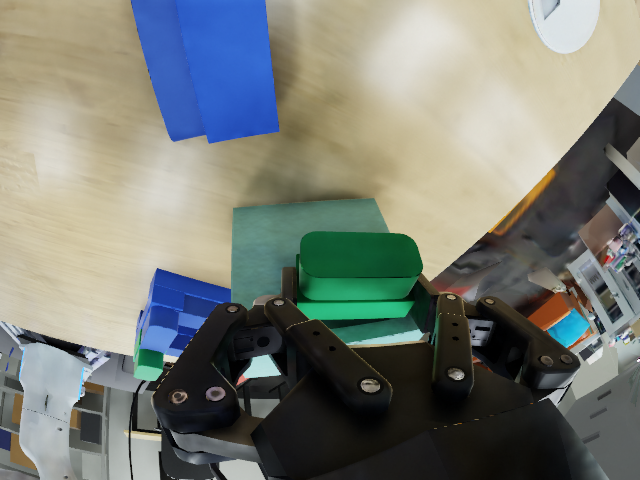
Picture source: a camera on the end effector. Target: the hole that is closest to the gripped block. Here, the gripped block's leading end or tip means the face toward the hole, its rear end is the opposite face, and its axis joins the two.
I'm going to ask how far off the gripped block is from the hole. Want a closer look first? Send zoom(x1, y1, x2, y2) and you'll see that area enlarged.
zoom(240, 140, 490, 390)
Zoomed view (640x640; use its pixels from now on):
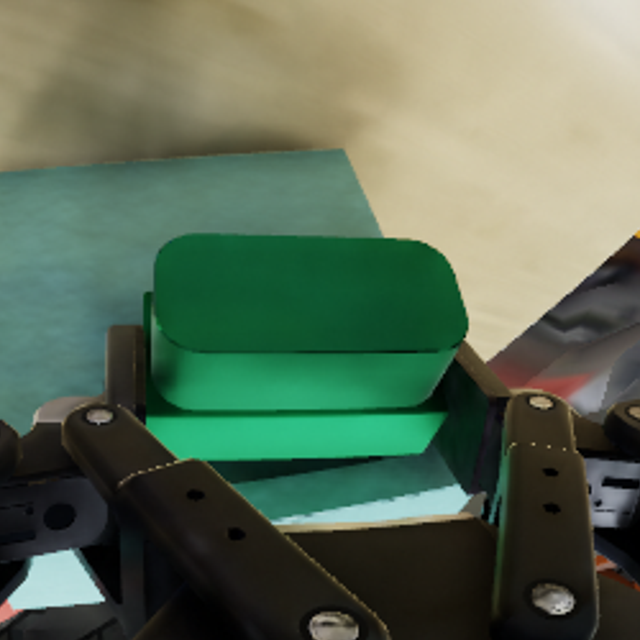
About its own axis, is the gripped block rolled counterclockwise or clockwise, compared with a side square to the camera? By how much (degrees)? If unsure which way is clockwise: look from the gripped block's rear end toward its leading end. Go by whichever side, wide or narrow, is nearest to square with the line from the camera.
Counterclockwise, 21 degrees
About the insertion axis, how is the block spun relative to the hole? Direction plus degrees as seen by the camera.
CW 8°
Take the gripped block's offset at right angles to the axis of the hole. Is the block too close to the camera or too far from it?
Too far
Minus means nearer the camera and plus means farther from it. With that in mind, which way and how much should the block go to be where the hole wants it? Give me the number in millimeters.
-1.9 mm
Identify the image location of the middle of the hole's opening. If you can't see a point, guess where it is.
(268, 409)
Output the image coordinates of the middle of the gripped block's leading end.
(281, 397)
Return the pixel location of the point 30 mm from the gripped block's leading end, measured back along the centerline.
(305, 320)
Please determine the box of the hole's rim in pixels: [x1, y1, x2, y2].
[115, 333, 422, 496]
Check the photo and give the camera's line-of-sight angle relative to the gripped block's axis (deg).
32 degrees
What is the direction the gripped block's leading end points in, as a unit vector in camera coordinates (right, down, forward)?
[-0.08, 0.65, 0.75]
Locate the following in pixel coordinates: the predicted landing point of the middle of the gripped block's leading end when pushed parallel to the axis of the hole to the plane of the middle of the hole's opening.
(278, 405)
